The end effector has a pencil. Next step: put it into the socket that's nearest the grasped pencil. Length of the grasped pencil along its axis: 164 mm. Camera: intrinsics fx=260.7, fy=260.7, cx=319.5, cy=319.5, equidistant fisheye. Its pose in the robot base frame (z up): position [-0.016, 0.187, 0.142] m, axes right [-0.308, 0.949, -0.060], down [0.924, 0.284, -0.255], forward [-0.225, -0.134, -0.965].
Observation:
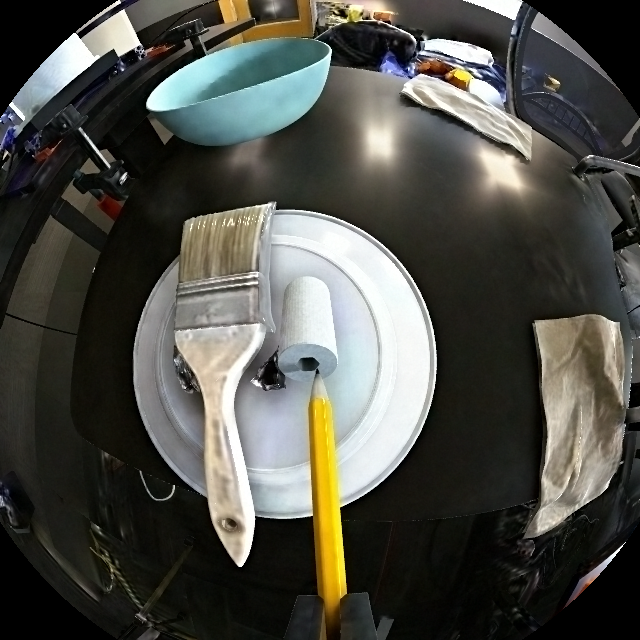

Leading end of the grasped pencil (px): x=317, y=368
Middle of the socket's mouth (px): x=307, y=364
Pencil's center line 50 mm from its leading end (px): x=326, y=515
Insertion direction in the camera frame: [-0.05, -0.65, 0.76]
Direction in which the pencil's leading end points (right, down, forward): [-0.06, -0.72, 0.69]
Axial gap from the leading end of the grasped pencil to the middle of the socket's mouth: 1 mm
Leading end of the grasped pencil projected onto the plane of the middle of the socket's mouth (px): x=317, y=366
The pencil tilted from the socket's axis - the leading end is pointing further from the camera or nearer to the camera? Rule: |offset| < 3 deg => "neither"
Nearer
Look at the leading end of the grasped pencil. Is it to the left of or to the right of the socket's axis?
Right
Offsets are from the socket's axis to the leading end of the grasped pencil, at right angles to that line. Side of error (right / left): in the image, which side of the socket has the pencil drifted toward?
Right
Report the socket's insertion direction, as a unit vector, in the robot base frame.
[-0.76, -0.33, -0.56]
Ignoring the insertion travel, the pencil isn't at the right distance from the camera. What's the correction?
Bring it closer to the camera.
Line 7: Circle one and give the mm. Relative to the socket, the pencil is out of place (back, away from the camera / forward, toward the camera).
Back, away from the camera, 2 mm
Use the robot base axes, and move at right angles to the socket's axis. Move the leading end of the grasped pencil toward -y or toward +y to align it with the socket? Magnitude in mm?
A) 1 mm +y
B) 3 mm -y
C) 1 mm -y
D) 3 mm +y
B
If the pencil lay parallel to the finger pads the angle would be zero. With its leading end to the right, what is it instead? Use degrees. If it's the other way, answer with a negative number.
0
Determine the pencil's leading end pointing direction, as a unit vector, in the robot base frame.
[-0.81, -0.35, -0.48]
